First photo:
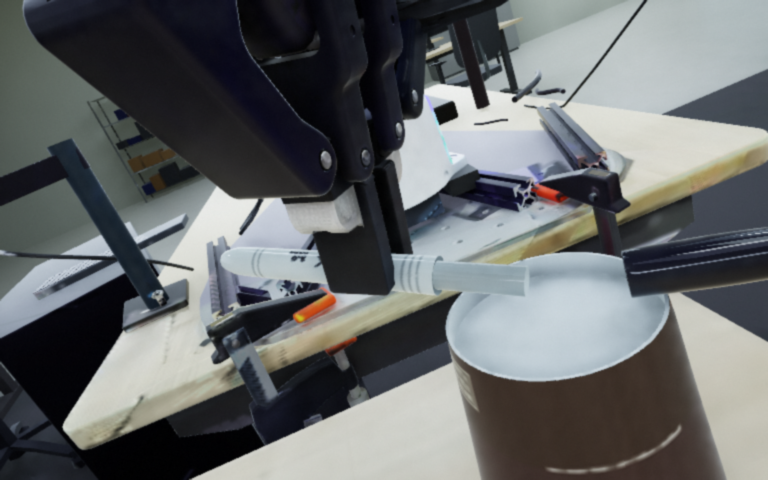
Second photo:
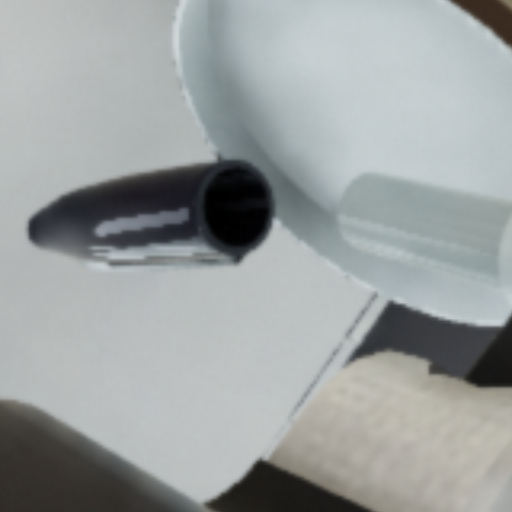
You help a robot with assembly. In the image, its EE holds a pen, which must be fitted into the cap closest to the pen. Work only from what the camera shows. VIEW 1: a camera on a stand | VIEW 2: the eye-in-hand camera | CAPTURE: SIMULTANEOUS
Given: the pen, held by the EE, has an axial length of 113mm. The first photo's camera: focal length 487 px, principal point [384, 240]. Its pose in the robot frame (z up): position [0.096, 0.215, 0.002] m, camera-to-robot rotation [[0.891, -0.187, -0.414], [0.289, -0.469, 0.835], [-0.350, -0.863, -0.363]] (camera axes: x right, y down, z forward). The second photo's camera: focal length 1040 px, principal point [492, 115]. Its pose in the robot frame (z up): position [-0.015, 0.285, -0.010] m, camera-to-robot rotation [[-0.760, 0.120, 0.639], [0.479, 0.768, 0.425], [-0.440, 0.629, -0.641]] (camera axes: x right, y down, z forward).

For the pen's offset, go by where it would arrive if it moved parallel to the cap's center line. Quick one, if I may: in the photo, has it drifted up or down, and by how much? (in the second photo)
Down, 2.1 mm

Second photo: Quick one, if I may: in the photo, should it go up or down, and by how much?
Up, 2.1 mm

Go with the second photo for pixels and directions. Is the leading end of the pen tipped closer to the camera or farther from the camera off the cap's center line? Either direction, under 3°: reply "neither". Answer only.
farther

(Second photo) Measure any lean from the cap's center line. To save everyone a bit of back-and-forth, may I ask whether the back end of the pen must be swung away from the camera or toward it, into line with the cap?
Away

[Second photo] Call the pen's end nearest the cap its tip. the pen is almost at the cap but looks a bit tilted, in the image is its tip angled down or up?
its tip is angled up.

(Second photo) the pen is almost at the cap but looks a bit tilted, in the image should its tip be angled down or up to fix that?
its tip should be angled down.
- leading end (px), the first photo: [526, 281]
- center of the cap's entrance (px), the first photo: [625, 274]
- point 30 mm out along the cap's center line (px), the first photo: [512, 291]
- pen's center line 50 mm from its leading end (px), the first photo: [371, 270]
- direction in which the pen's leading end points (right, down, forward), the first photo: [0.90, 0.04, -0.43]
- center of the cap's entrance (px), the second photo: [237, 207]
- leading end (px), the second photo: [369, 210]
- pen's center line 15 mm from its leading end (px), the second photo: [459, 232]
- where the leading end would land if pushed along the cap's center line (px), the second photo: [233, 223]
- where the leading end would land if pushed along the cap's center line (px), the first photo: [624, 266]

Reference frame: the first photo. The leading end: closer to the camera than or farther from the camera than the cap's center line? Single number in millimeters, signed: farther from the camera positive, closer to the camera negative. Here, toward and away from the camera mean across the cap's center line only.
0.0
